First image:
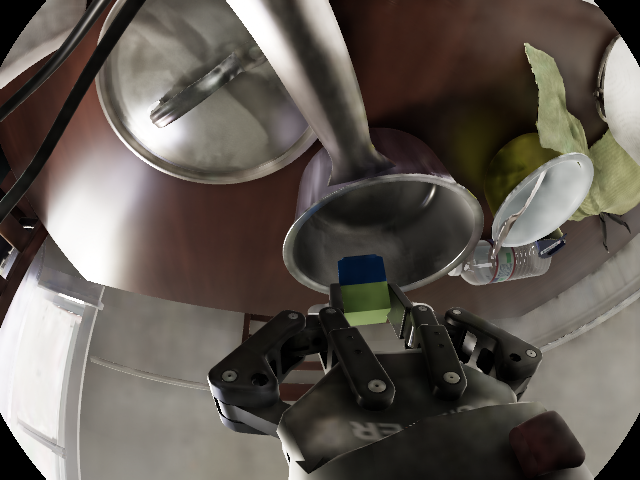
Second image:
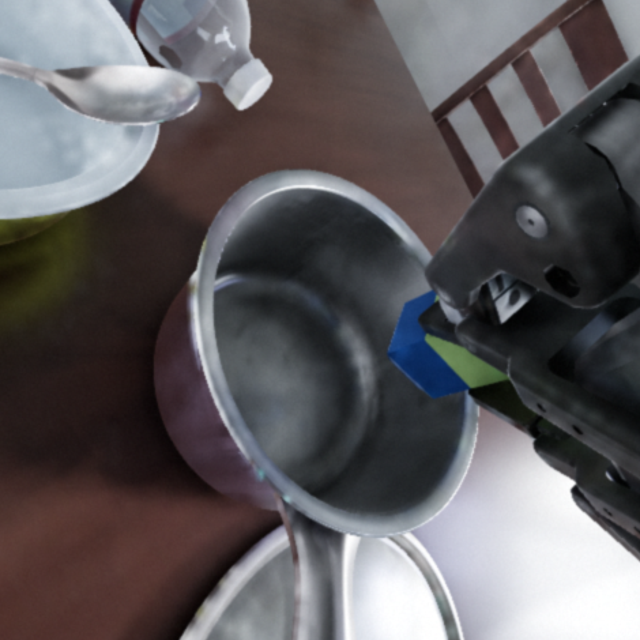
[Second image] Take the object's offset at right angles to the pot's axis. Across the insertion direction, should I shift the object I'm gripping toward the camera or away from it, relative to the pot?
I should shift it toward the camera.

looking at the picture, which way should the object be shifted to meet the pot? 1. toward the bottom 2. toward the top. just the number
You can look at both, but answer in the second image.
2

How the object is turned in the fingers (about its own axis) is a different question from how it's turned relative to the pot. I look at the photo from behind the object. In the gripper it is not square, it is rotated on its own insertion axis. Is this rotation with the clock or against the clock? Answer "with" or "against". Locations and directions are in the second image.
against

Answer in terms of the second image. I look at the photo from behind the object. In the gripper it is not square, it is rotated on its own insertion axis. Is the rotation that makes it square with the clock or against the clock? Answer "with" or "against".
with

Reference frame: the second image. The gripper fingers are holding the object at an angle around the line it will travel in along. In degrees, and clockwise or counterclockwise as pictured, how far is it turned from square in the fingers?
9.1 degrees, counterclockwise
